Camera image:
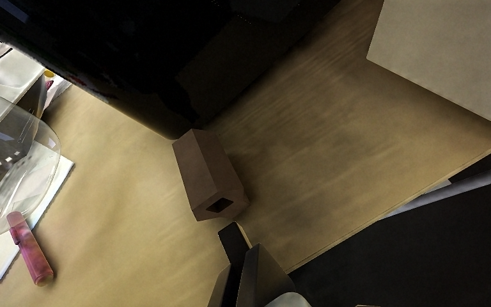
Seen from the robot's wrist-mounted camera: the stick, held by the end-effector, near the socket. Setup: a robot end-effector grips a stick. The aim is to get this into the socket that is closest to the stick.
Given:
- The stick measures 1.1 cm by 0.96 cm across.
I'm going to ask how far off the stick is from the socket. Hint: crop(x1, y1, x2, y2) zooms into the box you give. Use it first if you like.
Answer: crop(170, 180, 270, 280)
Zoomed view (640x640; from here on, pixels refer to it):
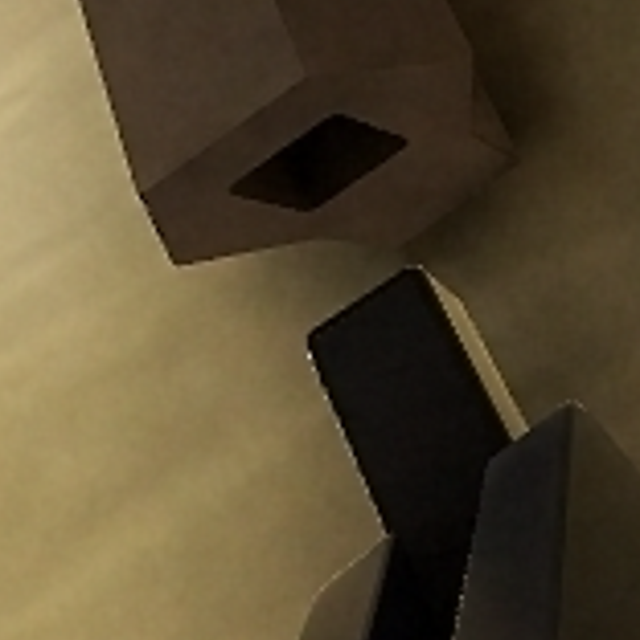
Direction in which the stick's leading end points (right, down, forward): [-0.48, -0.64, 0.60]
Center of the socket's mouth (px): (321, 165)
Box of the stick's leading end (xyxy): [295, 254, 458, 364]
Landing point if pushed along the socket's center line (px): (322, 166)
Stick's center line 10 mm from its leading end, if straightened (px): (437, 450)
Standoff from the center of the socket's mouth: 12 mm
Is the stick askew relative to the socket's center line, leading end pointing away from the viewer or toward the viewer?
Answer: Away
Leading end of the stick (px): (381, 312)
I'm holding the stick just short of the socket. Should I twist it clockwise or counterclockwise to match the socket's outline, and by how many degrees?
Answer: Counterclockwise, 13 degrees.
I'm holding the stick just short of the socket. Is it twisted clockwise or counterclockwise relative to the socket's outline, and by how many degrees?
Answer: Clockwise, 13 degrees.
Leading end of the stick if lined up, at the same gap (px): (381, 311)
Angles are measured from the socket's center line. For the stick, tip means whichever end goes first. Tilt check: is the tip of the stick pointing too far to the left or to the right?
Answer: left
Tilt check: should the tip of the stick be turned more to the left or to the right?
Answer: right
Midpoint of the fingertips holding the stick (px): (544, 612)
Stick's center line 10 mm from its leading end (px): (444, 443)
